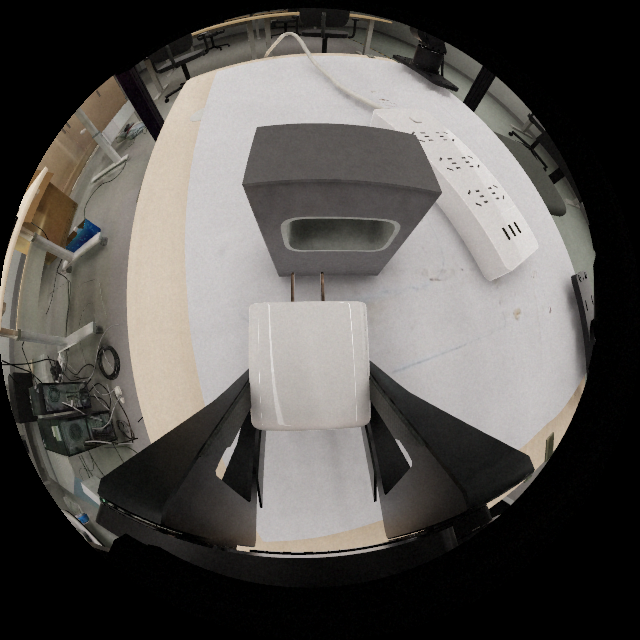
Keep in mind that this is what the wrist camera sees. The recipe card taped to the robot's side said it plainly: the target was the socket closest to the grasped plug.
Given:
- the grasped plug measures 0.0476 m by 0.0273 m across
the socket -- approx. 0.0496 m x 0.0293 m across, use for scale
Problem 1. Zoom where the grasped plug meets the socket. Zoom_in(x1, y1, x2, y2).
zoom_in(120, 150, 480, 510)
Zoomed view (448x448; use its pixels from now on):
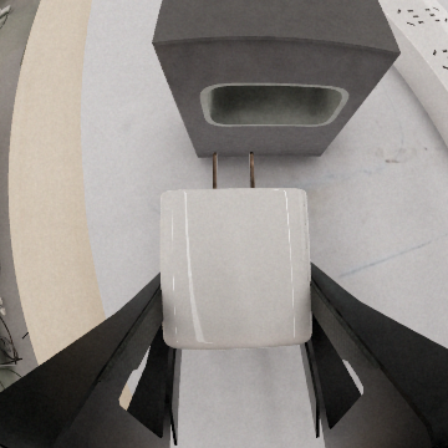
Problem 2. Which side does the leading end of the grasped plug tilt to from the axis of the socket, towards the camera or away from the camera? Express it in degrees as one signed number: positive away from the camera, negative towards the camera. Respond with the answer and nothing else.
1
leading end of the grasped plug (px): (233, 152)
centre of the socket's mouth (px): (274, 107)
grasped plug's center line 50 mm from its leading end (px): (236, 294)
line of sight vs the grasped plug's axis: 68°
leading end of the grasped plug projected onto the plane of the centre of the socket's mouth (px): (232, 110)
